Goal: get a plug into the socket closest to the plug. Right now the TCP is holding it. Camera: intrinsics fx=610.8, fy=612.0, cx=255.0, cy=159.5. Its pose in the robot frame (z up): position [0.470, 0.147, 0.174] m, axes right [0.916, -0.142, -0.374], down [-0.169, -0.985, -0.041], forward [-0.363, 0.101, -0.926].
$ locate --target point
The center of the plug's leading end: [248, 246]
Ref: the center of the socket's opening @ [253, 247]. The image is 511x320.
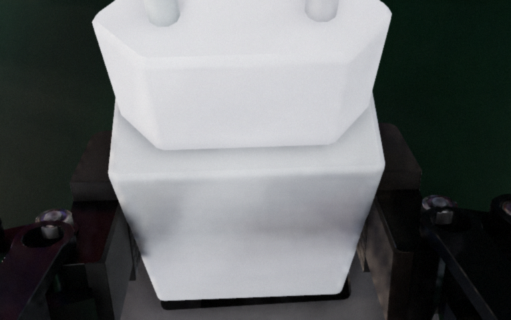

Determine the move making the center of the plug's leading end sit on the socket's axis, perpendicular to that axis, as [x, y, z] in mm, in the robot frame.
[0.3, 1.6, -0.9]
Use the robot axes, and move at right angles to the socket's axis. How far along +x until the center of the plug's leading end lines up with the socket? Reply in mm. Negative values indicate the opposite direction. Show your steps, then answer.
Move right ≈ 1.0 mm, along [0.90, 0.22, -0.39]
Move to the far side ≈ 1.6 mm, along [-0.36, 0.86, -0.35]
x: 1.0 × 0.9 + 1.6 × -0.36 = 0.3 mm
Answer: 0.3
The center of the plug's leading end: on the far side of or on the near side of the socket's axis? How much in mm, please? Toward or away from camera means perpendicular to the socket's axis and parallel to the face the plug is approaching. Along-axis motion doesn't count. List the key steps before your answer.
Leading end at [248, 246], socket at [253, 247]
Gap along the axis ≈ 4.7 mm
Pushed straight in, it lands at [251, 255]
Its miss has a component of 6.7 px to the near side
Scale that way ≈ 4.24 px/mm
Offset = 6.7 / 4.24 = 1.6 mm
Answer: near side, 1.6 mm
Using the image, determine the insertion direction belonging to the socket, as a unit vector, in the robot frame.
[-0.26, -0.46, -0.85]
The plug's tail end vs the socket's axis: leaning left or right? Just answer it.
right
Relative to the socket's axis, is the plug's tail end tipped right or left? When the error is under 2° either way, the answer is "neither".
right
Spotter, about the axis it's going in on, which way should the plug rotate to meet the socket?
Clockwise
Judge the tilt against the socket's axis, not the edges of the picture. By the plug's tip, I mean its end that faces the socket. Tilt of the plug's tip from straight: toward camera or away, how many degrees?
Away, 3°
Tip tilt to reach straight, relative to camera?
3° toward the camera.
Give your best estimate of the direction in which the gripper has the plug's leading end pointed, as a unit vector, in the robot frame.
[-0.40, -0.43, -0.81]
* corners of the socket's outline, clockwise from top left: [168, 202], [341, 188], [352, 299], [160, 310]
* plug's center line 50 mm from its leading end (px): [244, 99]
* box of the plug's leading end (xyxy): [157, 195, 342, 302]
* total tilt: 9°
